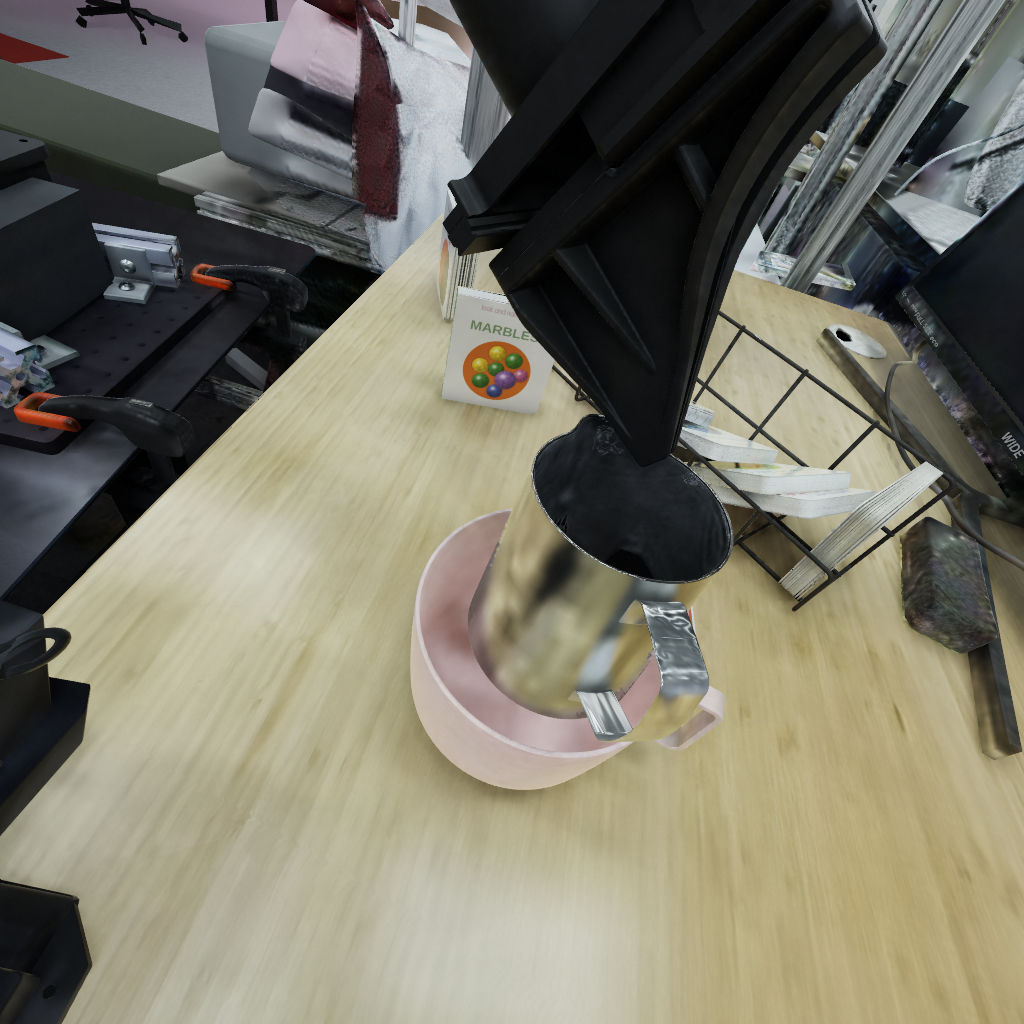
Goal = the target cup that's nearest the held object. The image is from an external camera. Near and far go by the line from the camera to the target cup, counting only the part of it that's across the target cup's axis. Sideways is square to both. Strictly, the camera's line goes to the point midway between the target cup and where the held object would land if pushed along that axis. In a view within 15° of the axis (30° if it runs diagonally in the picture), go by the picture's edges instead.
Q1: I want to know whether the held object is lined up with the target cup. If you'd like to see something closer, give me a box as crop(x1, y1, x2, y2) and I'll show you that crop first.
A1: crop(280, 430, 820, 970)
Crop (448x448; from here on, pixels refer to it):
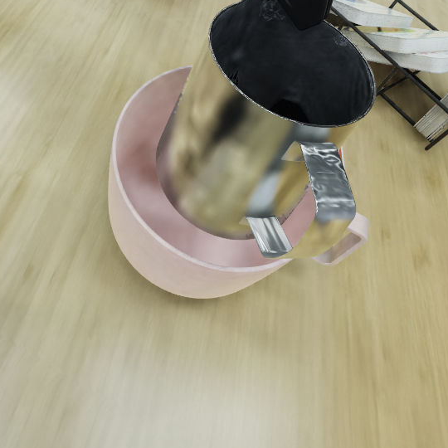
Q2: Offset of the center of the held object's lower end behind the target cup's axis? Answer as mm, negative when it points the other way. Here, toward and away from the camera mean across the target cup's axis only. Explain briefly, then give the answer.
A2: Leading end at [226, 168], target cup at [226, 150]
Gap along the axis ≈ 5.5 mm
Pushed straight in, it lands at [223, 173]
Its miss has a component of 21.8 px toward the viewer
Scale that way ≈ 1.56 px/mm
Offset = 21.8 / 1.56 = 14.0 mm
Answer: -14.0
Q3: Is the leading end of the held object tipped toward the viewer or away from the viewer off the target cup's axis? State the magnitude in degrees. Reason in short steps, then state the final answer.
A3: If it were straight, the held object would be seen about 33° from end-on
It's seen about 36° from end-on
Its tail end leans 36 - 33 = 3° away from the viewer, so its leading end points toward the viewer
Answer: toward, 3 degrees
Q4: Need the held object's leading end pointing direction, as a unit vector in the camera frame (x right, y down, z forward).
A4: [-0.25, 0.68, 0.69]
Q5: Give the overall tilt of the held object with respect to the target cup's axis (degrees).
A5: 3 degrees
